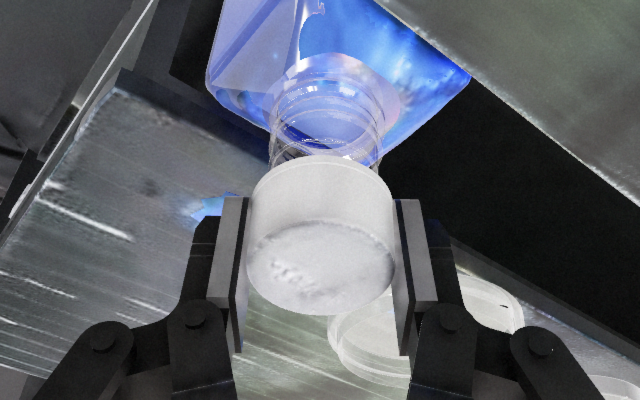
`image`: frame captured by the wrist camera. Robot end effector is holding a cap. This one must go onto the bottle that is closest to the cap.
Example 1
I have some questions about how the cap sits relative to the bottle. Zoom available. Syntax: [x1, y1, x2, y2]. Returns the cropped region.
[220, 90, 460, 330]
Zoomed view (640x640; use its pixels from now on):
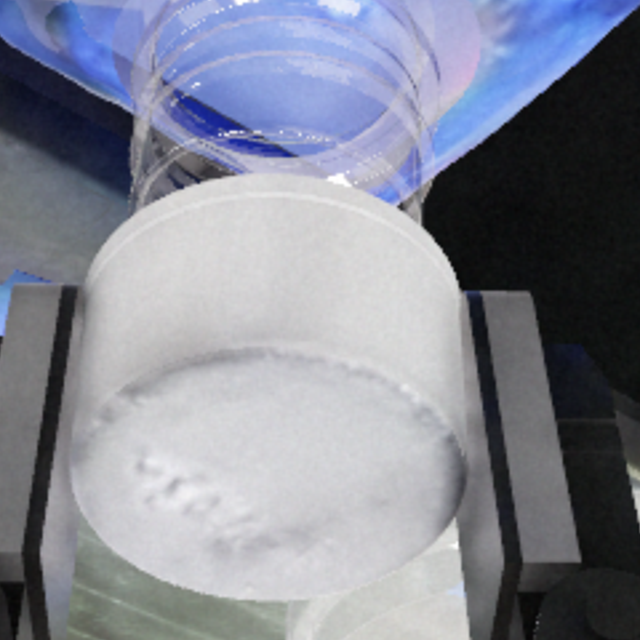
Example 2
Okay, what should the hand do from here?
Tilt the cap's rear end 6° away from the camera, pivoting on its leading end. Shift the cap 4 mm away from the camera. Then slide it straight on.
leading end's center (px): [271, 318]
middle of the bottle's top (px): [273, 233]
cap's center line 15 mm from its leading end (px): [268, 422]
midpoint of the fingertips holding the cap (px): [270, 385]
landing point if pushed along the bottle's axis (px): [276, 211]
